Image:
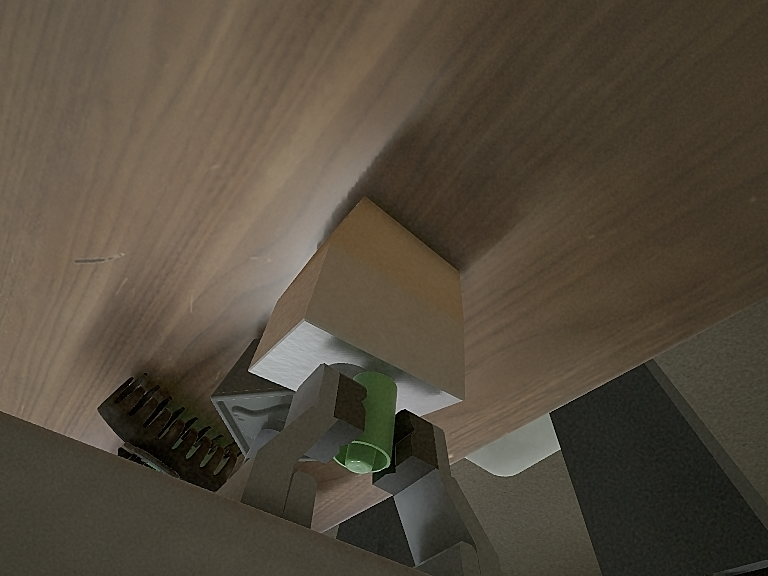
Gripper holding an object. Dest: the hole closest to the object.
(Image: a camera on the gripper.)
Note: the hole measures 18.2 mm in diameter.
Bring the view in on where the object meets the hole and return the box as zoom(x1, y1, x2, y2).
zoom(280, 280, 460, 460)
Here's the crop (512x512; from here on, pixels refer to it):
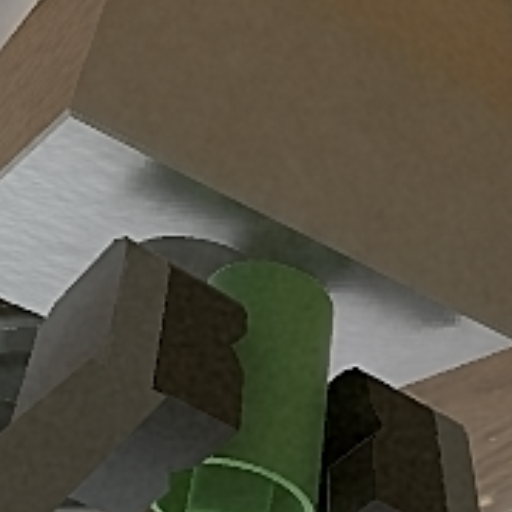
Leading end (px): [268, 303]
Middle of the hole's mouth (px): [196, 274]
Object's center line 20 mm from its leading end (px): [236, 465]
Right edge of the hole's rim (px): [268, 287]
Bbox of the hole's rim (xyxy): [124, 236, 268, 308]
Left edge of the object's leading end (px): [203, 288]
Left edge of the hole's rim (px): [124, 260]
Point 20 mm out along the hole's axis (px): [160, 435]
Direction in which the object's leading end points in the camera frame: [0.14, -0.61, 0.78]
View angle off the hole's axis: 63°
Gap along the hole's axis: 5.3 mm
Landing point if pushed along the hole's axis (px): [275, 262]
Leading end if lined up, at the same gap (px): [187, 313]
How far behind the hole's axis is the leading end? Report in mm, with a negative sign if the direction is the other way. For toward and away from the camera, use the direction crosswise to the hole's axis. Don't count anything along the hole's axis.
-6.8
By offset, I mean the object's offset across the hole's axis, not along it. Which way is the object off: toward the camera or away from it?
Toward the camera, 6.8 mm.
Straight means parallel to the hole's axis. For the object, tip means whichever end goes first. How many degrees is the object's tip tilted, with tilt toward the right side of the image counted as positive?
2°
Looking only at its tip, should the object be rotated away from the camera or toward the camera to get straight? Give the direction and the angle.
Toward the camera, 10°
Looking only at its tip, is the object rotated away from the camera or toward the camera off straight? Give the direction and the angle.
Away from the camera, 10°
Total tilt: 10°
